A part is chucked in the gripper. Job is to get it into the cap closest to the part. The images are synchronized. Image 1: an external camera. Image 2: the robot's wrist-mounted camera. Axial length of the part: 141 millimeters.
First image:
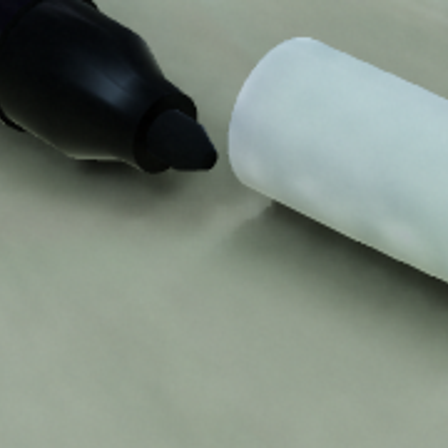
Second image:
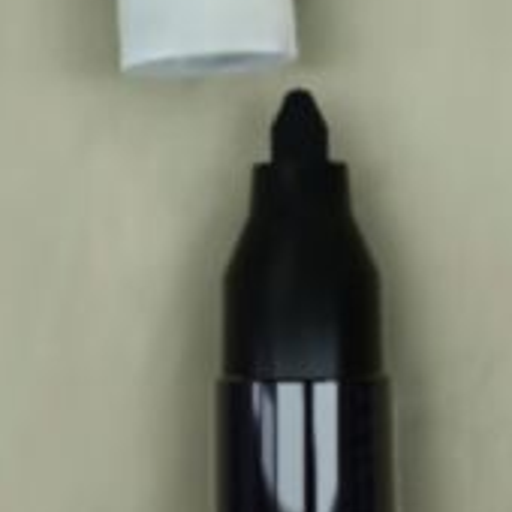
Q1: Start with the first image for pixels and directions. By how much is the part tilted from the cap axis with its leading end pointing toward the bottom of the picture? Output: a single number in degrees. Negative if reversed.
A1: 4
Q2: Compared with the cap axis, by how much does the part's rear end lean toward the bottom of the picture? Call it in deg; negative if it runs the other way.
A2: -4
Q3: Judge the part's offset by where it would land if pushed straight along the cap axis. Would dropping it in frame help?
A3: No
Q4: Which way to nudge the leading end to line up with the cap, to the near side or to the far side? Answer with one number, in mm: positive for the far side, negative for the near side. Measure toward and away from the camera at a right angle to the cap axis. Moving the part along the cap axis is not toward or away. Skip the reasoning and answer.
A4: 3.5
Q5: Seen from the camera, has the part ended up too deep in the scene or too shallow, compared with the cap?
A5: Too shallow
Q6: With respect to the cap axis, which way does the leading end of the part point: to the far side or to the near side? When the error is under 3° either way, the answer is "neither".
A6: neither
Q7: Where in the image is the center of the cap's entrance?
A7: (282, 114)
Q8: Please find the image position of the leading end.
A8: (213, 162)
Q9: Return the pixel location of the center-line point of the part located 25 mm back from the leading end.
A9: (38, 56)
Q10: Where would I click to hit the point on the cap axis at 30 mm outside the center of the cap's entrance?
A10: (58, 8)
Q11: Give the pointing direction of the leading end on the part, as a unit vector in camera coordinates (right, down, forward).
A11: [0.70, 0.50, -0.50]
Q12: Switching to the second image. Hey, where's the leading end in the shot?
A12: (298, 87)
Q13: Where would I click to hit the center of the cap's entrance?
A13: (209, 64)
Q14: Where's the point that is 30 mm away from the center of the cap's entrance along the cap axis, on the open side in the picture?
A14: (235, 442)
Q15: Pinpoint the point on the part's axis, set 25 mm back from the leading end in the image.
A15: (303, 397)
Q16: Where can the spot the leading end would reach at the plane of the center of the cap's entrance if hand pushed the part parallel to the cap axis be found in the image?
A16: (296, 61)
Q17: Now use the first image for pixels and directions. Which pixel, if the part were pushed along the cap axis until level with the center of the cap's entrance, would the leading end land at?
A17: (231, 171)
